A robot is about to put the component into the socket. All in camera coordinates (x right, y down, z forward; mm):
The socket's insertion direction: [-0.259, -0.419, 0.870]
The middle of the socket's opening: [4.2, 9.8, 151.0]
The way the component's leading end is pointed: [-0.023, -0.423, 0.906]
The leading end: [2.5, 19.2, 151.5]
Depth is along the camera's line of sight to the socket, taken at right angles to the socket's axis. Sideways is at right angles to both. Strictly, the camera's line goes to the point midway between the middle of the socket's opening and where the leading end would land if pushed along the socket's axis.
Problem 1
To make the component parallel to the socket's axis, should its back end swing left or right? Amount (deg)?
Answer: 12° right
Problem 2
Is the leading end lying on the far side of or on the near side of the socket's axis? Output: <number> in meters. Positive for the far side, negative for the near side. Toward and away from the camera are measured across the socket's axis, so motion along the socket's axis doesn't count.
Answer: +0.0068
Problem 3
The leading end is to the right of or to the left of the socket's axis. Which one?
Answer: left
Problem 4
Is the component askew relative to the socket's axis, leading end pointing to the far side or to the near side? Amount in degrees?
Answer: 7° to the far side
